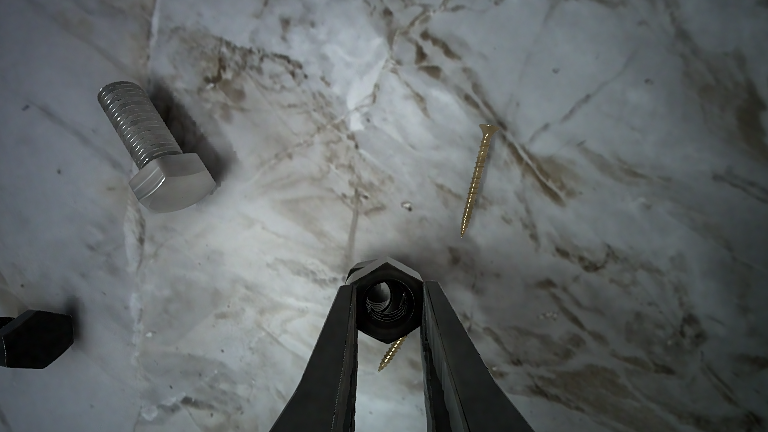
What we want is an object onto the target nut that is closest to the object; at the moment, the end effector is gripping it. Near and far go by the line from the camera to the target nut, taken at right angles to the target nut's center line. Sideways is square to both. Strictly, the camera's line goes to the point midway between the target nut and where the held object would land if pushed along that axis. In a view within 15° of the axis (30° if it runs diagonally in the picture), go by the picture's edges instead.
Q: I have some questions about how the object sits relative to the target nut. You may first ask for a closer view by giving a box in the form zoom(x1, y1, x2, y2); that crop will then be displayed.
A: zoom(290, 200, 470, 380)
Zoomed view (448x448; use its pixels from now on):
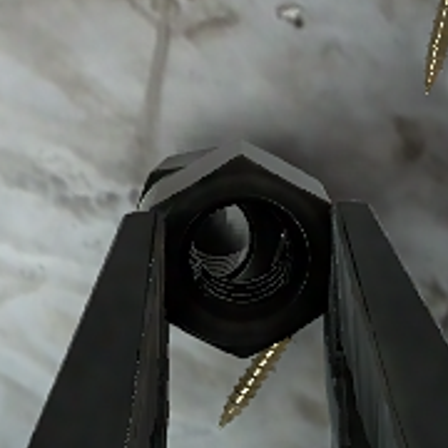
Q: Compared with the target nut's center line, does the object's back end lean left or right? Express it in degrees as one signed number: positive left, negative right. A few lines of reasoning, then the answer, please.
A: Leading end at (239, 229)
10 mm back along its center line: (241, 255)
If it were straight, that would be at (226, 255)
The difference has a component of 13.9 px right
At about 8.8 px/mm, that's 13.9 / 8.8 = 1.6 mm
Its back end leans asin(1.6 / 10) = 9° that way, so its leading end points left
So: -9
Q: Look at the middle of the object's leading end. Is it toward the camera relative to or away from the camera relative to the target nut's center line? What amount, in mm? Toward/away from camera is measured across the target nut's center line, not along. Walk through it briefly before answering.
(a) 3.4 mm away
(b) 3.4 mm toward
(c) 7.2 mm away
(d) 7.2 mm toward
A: Leading end at (239, 229), target nut at (202, 238)
Gap along the axis ≈ 9.8 mm
Pushed straight on, it lands at (249, 208)
Its miss has a component of 49.8 px toward the camera
Scale that way ≈ 6.93 px/mm
Offset = 49.8 / 6.93 = 7.2 mm
So: d
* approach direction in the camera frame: [0.15, -0.07, 0.99]
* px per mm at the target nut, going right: 7.2
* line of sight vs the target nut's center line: 21 degrees
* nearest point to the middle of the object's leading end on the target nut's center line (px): (188, 261)
